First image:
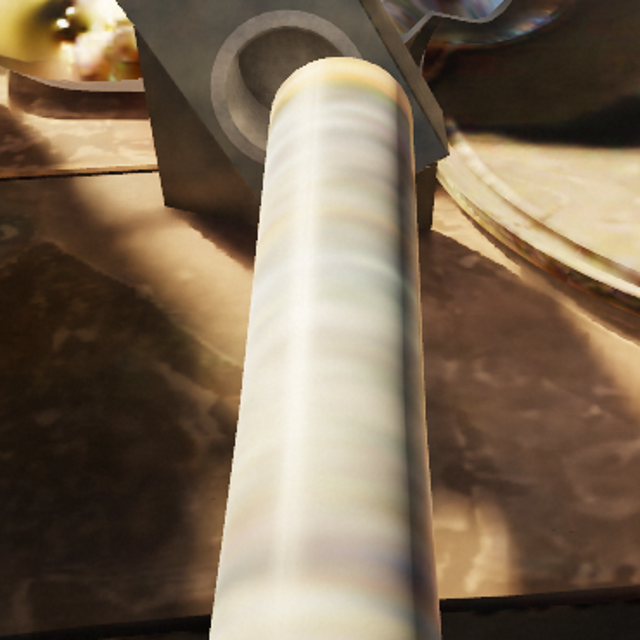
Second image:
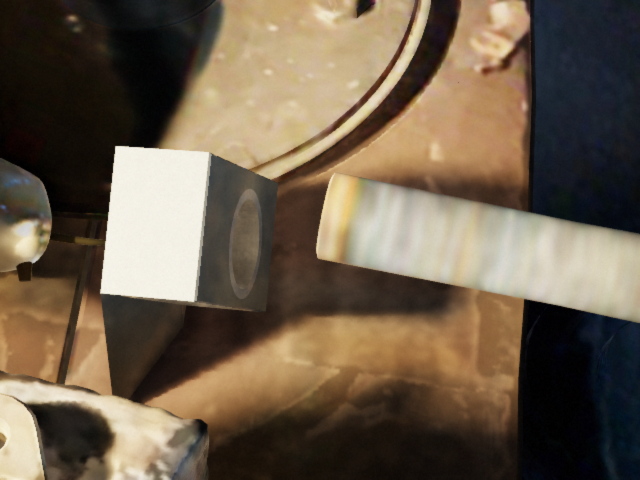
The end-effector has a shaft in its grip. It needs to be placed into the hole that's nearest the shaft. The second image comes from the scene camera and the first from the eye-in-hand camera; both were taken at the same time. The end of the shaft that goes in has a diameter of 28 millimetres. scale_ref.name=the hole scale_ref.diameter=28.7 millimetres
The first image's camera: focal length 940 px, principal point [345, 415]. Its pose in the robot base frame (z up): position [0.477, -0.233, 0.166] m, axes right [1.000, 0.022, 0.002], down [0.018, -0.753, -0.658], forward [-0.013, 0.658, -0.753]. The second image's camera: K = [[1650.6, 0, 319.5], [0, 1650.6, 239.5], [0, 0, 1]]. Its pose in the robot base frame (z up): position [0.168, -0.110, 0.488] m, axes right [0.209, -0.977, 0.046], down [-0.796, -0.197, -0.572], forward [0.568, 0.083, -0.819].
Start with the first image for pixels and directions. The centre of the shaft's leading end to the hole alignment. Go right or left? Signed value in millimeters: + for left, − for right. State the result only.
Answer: 11.3

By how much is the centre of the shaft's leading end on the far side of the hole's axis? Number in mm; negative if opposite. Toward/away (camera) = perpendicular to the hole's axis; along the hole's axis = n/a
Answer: -4.4

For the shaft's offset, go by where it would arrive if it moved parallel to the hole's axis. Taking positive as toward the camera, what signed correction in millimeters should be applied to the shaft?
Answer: -4.4 mm

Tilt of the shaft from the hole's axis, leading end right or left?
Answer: Left

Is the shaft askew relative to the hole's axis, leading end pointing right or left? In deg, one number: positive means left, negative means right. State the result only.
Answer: 2

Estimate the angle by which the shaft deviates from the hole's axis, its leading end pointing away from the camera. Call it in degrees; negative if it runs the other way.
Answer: -12
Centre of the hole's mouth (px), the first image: [290, 94]
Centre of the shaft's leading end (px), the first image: [341, 120]
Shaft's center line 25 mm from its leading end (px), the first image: [339, 197]
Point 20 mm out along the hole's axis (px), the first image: [283, 126]
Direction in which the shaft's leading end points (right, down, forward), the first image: [0.01, -0.76, 0.65]
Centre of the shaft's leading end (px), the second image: [324, 214]
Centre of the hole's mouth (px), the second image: [246, 243]
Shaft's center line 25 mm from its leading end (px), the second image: [401, 230]
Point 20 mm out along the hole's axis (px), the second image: [306, 248]
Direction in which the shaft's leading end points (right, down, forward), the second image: [-0.98, -0.20, 0.07]
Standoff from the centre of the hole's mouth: 23.6 mm
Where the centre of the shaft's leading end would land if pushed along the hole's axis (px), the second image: [253, 209]
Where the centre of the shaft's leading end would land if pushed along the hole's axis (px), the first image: [344, 82]
